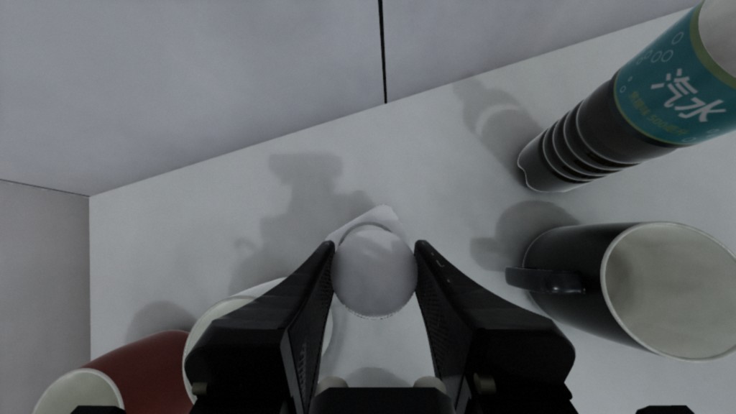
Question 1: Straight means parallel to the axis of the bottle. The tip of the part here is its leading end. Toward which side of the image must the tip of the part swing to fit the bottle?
Right
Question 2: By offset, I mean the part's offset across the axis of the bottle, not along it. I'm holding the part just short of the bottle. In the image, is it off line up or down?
down
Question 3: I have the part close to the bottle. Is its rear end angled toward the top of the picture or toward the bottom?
Top
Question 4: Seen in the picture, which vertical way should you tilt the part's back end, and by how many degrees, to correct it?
Down, 17°
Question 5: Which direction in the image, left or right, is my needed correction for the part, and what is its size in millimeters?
Left, 3.9 mm
